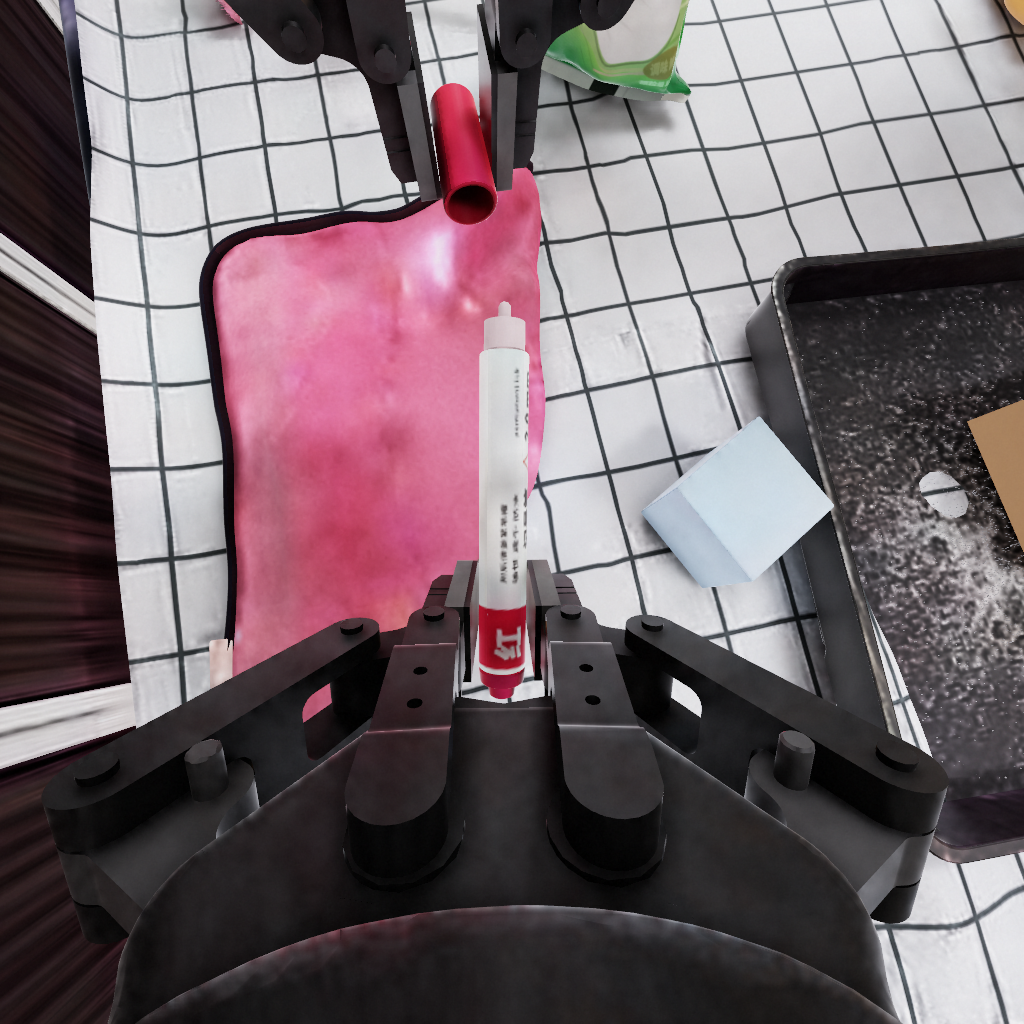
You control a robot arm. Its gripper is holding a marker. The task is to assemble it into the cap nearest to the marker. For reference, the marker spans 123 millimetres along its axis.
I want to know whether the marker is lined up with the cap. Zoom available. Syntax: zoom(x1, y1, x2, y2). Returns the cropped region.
zoom(260, 160, 680, 580)
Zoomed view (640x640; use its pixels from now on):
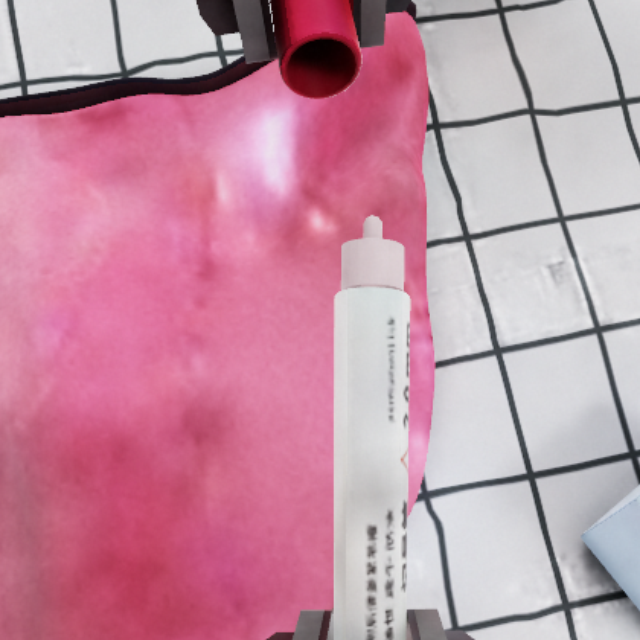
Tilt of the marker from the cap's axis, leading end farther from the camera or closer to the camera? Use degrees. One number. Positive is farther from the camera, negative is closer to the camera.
-15
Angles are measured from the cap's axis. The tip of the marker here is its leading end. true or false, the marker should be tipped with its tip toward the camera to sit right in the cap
false
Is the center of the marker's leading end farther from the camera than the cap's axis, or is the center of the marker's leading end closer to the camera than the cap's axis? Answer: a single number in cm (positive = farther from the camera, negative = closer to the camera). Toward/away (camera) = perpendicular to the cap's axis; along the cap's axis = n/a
+0.54
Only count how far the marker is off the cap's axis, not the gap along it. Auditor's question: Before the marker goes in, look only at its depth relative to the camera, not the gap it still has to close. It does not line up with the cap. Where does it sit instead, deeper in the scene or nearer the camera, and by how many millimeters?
Deeper in the scene, 5.4 mm
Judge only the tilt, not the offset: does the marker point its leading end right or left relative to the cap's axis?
right
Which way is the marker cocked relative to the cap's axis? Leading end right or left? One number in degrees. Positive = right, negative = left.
+12
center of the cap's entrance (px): (321, 68)
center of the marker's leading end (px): (373, 216)
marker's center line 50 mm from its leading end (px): (371, 470)
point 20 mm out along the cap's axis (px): (338, 157)
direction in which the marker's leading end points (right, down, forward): [0.01, -1.00, -0.10]
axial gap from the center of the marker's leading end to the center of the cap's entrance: 3.00 cm
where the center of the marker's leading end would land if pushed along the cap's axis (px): (347, 84)
